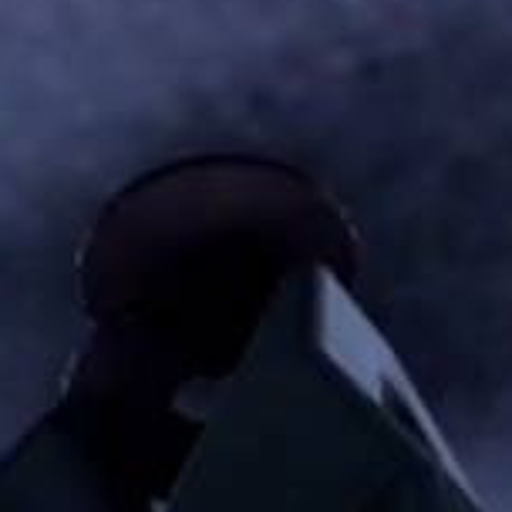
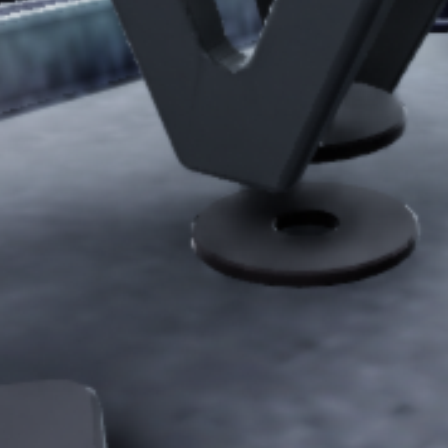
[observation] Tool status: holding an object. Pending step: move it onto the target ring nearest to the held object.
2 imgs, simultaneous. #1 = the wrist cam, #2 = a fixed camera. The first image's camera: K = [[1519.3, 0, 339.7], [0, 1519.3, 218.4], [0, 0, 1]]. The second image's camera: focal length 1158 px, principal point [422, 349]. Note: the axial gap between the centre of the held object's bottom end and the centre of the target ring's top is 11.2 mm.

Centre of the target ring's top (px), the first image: [220, 279]
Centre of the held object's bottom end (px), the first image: [211, 391]
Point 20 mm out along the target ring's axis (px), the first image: [236, 416]
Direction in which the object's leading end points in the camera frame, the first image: [-0.13, -0.61, 0.78]
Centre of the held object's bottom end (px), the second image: [292, 125]
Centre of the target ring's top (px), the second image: [305, 222]
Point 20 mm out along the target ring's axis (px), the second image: [300, 68]
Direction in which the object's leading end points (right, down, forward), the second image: [-0.03, 0.87, 0.49]
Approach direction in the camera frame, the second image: [-0.02, 0.87, 0.49]
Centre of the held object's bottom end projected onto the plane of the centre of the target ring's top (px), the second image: [296, 206]
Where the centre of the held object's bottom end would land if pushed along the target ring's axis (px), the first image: [203, 317]

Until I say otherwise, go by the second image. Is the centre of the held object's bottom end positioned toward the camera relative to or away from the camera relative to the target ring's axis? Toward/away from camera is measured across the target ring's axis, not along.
Away

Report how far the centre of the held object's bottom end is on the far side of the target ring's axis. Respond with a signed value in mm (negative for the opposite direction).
5.3

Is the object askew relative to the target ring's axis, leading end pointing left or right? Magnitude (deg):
Left, 0.5°

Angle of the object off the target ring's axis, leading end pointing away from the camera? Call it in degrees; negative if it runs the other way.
-0.1

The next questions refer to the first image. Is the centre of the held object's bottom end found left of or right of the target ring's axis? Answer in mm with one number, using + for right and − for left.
-2.2

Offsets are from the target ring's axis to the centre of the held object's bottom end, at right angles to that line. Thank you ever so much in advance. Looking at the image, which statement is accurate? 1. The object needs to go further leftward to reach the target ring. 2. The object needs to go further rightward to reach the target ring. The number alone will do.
2
